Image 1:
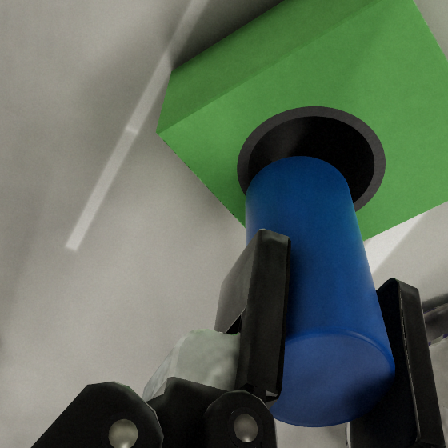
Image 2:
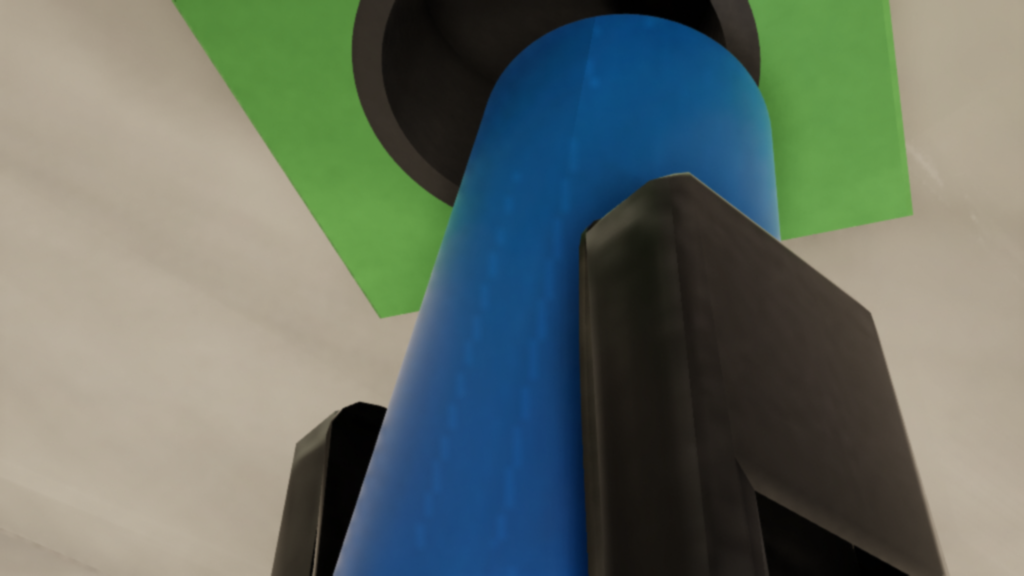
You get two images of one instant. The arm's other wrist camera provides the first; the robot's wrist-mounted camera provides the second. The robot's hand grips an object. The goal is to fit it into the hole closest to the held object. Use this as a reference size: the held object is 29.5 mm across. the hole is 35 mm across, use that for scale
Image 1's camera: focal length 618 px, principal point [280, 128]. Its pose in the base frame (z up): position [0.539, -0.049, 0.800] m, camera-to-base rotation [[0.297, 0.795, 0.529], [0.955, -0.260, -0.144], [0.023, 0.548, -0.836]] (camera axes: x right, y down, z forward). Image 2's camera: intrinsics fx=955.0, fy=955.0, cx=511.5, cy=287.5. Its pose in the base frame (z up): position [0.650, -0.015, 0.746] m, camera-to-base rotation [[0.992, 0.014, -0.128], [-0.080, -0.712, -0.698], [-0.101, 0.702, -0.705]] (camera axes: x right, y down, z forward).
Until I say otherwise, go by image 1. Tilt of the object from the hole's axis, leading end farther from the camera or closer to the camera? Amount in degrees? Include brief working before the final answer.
Leading end at [297, 198]
50 mm back along its center line: [316, 338]
If it were straight, that would be at [308, 348]
The difference has a component of 8.7 px closer to the camera
At about 3.02 px/mm, that's 8.7 / 3.02 = 2.9 mm
Its rear end leans asin(2.9 / 50) = 3° that way, so its leading end points farther from the camera
So: Farther, 3°

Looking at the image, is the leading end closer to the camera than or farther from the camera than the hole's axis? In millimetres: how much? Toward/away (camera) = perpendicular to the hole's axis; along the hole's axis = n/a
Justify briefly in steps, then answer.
Image 1: leading end at [297, 198], hole at [311, 169]
Image 2: leading end at [624, 142], hole at [552, 82]
Let g be the gap along the axis, d the offset away from image 1's camera, and s the offset to the right in image 1
s ≈ -4.5 mm
In image 1 it looks 7.7 mm out along the axis: 0.61 g + 0.8 d + 0.02 s = 7.7
In image 2 it looks 8.2 mm across the axis (right is positive): 1.0 d + 0.05 s = 8.2
Solving: g = 1.7 mm, d = 8.4 mm
So: Farther, 8.4 mm

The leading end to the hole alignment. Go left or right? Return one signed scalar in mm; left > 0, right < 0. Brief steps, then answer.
Leading end at [297, 198], hole at [311, 169]
Gap along the axis ≈ 1.7 mm
Pushed straight in, it lands at [297, 194]
Its miss has a component of 16.2 px left
Scale that way ≈ 3.56 px/mm
Offset = 16.2 / 3.56 = 4.6 mm
So: -4.6

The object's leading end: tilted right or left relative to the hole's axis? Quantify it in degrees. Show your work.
Leading end at [297, 198]
50 mm back along its center line: [316, 338]
If it were straight, that would be at [308, 348]
The difference has a component of 8.6 px right
At about 4.68 px/mm, that's 8.6 / 4.68 = 1.8 mm
Its rear end leans asin(1.8 / 50) = 2° that way, so its leading end points left
So: Left, 2°
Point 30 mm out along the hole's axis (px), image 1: [319, 246]
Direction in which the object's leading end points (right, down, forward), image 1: [-0.05, -0.50, 0.87]
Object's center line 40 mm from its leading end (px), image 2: [587, 445]
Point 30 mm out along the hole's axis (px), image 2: [525, 290]
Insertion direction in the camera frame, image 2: [0.10, -0.70, 0.70]
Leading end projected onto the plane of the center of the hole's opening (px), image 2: [624, 132]
